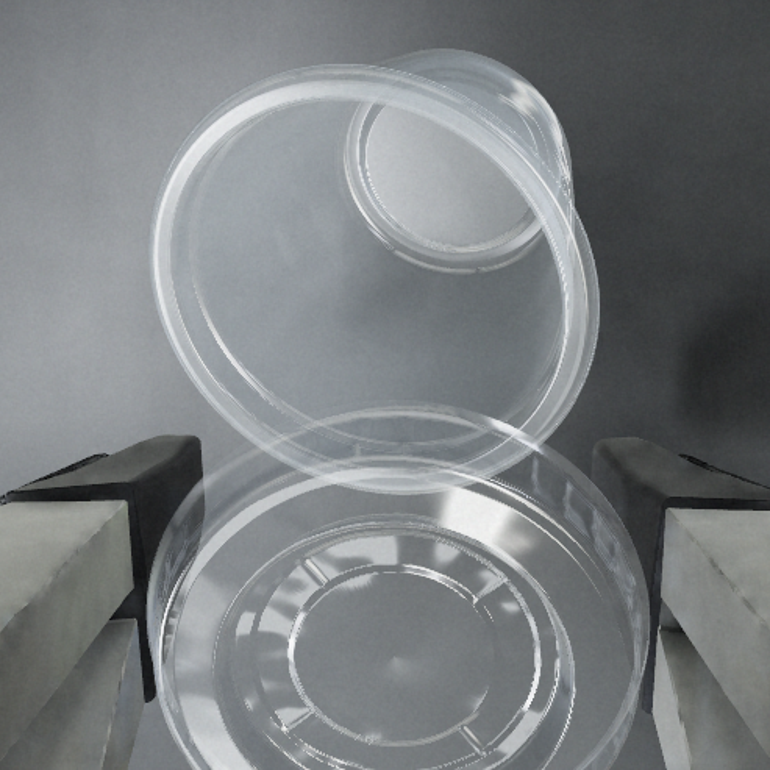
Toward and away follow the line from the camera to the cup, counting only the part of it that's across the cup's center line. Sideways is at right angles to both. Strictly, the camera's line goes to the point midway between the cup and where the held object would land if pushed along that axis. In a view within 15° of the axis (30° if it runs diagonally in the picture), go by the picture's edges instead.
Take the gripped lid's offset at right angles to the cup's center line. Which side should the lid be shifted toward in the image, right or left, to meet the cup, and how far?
Left, 18 mm
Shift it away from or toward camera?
Toward
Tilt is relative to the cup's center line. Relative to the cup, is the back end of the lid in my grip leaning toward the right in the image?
Yes
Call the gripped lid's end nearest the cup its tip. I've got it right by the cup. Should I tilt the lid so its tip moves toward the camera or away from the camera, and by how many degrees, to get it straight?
Tip toward the camera, 10°
